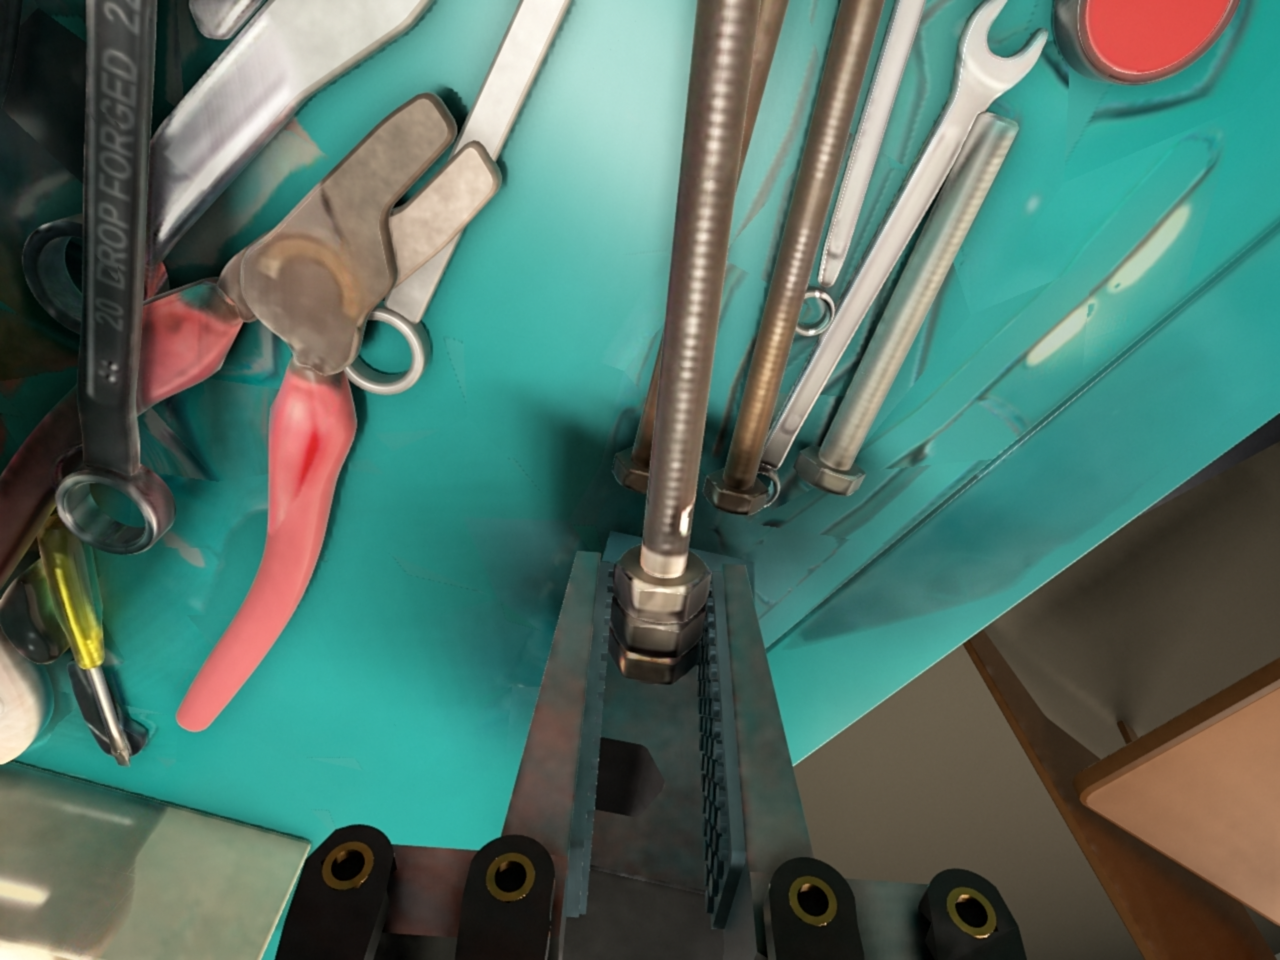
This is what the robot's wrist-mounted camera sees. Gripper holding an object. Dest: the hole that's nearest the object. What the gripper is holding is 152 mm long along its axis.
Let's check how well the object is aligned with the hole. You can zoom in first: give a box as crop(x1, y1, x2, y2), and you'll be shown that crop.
crop(300, 250, 970, 920)
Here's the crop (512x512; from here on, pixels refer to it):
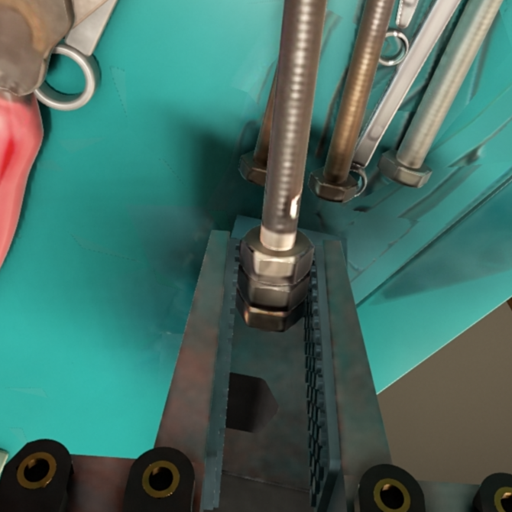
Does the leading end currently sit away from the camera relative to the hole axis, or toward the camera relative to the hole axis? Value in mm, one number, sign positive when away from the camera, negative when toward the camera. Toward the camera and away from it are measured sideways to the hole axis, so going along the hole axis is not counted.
11
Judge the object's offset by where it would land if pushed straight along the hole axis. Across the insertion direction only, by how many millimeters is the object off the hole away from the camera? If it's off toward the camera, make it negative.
+11 mm
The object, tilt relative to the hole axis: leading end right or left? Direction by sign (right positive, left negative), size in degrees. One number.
6
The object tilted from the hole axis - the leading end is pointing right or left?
right
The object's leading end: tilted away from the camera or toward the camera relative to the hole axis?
toward
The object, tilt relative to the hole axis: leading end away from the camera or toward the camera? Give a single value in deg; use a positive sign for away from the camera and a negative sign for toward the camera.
-3
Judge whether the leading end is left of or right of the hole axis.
right
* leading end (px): (269, 311)
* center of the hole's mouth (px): (242, 401)
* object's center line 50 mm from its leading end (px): (289, 141)
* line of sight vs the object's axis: 51°
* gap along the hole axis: 24 mm
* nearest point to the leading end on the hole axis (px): (257, 338)
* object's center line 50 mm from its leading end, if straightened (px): (308, 150)
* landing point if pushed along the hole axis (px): (254, 373)
